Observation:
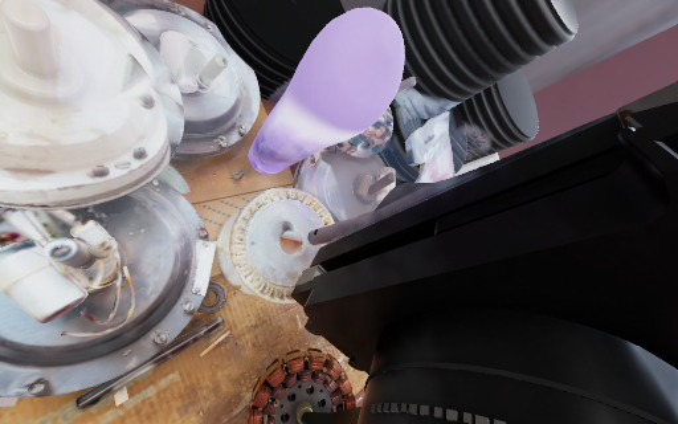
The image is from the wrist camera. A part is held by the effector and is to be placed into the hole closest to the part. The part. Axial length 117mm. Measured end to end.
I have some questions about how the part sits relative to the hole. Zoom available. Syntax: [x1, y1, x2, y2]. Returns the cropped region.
[240, 150, 380, 290]
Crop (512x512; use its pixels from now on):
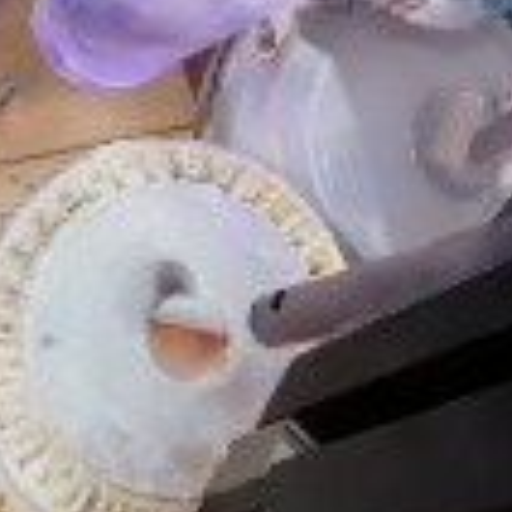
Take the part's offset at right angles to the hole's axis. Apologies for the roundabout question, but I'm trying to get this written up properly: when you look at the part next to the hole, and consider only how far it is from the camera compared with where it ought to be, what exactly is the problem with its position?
It's too close to the camera
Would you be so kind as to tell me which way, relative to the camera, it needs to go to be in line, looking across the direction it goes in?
Away from the camera
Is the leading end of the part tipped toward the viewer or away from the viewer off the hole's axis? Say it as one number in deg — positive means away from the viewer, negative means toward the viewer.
0
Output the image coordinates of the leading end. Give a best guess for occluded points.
(272, 321)
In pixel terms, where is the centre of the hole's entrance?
(190, 338)
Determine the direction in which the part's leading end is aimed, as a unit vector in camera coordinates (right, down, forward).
[-0.56, 0.21, 0.80]
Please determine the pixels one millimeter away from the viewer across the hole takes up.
3.1
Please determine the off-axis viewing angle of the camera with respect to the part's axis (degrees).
30
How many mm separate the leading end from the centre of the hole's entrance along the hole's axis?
Unclear from this far: about 43 to 73 mm. A closer look would help.
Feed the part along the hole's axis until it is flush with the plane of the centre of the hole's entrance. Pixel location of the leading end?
(168, 346)
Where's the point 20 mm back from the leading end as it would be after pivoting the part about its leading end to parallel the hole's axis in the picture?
(315, 311)
